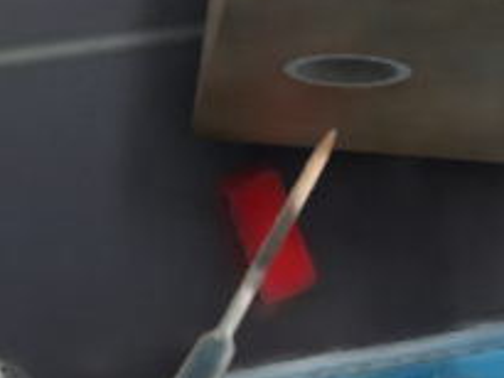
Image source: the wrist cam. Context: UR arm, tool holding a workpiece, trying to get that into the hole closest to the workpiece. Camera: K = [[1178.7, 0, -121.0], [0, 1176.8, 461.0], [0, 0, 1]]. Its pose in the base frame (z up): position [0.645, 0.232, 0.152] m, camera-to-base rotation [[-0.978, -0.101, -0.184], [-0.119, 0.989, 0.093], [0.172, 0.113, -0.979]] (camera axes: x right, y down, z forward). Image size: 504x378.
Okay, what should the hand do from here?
Tilt the workpiece's back end 20° right, pivoting on its leading end. Move the workpiece 7.7 mm closer to the camera. Then slide it straight in.
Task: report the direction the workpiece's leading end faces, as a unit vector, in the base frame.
[-0.30, -0.94, 0.16]
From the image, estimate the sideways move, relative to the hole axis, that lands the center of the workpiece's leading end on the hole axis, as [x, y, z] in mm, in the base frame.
[3.5, 0.0, 6.8]
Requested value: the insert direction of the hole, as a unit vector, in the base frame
[0.00, -1.00, 0.00]
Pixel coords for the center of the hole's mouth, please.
(346, 71)
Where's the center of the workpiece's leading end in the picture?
(334, 129)
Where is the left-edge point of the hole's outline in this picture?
(294, 69)
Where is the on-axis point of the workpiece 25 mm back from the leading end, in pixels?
(218, 345)
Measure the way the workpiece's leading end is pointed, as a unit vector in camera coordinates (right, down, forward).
[0.43, -0.88, -0.18]
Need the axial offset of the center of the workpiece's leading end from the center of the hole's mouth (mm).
4.0 mm
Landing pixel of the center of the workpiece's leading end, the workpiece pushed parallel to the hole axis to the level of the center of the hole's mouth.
(340, 90)
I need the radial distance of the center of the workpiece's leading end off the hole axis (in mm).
7.7 mm
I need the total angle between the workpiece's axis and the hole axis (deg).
20°
